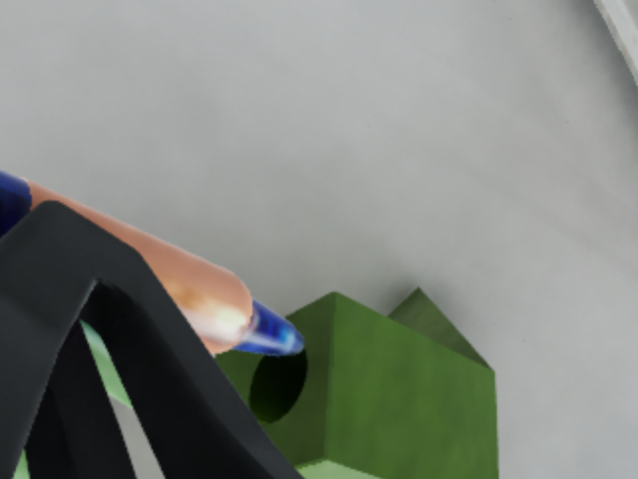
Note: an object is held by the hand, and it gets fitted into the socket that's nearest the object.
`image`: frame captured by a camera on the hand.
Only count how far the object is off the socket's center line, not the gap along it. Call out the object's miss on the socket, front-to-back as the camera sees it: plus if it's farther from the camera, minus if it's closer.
-5.1 mm
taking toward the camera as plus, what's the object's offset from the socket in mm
+5.1 mm
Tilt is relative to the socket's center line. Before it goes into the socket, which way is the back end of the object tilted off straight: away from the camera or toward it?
The back end is tilted 12° toward the camera.
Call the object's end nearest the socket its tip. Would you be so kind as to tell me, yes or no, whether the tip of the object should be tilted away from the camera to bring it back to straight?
No
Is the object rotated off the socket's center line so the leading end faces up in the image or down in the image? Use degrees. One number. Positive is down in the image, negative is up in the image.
-2
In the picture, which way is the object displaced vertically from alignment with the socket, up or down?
Up
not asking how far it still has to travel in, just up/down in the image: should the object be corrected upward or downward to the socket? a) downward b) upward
a
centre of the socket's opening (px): (277, 380)
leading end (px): (297, 344)
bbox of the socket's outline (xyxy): [249, 338, 307, 423]
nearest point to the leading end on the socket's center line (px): (264, 375)
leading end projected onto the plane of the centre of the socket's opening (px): (310, 350)
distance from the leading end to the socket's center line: 8.3 mm
